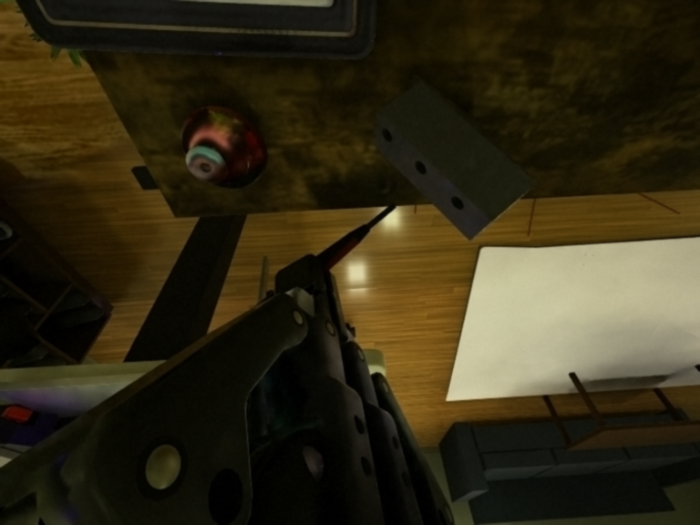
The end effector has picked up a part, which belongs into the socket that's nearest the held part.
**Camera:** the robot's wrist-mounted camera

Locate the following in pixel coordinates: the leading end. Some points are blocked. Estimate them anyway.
[394, 205]
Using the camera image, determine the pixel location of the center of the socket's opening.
[420, 167]
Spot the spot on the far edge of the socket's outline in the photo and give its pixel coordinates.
[417, 170]
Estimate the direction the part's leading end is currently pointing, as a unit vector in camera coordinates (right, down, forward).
[0.77, -0.64, 0.03]
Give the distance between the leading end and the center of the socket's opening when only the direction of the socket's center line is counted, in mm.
20 mm
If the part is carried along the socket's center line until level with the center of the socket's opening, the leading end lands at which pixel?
[426, 180]
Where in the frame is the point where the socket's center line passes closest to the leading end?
[387, 193]
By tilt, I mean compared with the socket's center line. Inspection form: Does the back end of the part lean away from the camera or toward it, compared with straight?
The back end leans 7° away from the camera.
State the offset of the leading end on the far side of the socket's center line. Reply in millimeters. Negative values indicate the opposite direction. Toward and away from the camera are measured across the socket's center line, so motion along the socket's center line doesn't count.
3
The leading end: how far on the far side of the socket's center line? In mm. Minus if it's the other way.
3
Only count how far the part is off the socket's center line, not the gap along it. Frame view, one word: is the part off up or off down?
down
